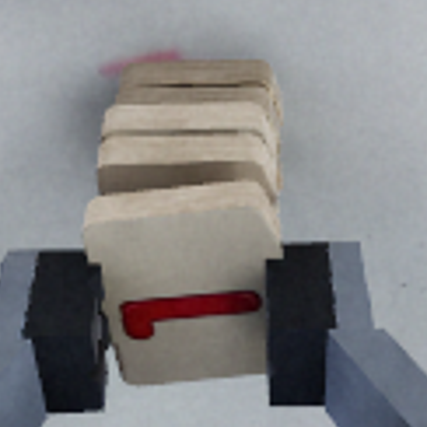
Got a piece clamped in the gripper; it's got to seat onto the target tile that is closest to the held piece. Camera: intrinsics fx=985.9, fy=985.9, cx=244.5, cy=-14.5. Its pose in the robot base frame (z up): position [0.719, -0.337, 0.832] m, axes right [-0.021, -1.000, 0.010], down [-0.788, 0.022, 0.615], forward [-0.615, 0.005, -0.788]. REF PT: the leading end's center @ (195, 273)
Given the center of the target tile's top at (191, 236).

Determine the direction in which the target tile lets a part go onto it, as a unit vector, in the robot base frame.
[0.00, 0.00, -1.00]
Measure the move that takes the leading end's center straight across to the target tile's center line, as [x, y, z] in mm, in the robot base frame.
[-3.5, 1.2, 0.0]
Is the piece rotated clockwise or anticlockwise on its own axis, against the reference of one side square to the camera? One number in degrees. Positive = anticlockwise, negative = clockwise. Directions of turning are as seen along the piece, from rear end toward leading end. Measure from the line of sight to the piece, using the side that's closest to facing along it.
10
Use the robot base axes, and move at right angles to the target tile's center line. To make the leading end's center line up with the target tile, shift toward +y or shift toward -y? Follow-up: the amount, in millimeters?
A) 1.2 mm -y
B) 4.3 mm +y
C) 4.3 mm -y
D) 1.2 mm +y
D
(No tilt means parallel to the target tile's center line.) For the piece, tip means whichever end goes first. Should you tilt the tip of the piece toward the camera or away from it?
toward
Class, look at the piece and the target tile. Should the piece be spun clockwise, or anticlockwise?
clockwise
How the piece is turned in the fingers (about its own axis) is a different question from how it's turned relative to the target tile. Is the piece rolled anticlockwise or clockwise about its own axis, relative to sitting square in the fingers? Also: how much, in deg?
anticlockwise, 6°
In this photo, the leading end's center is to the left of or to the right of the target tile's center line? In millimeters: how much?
right, 1.0 mm
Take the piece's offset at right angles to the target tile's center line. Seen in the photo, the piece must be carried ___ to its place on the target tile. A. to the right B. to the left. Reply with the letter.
B
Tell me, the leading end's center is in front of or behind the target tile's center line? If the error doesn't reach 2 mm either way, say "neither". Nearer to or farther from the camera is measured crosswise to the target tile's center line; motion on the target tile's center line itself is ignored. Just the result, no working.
in front
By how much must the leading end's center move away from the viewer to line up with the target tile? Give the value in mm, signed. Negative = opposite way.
3.6
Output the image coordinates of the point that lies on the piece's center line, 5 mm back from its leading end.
(195, 298)
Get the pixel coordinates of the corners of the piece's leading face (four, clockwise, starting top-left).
(82, 197), (273, 176), (296, 341), (126, 358)
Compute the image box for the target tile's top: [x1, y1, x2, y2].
[95, 161, 276, 301]
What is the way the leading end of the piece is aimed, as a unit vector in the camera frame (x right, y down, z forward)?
[-0.02, -0.50, 0.86]
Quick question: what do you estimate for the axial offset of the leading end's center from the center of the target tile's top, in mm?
9.8 mm
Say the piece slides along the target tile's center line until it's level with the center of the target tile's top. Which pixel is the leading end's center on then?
(197, 222)
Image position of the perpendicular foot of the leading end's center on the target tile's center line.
(188, 286)
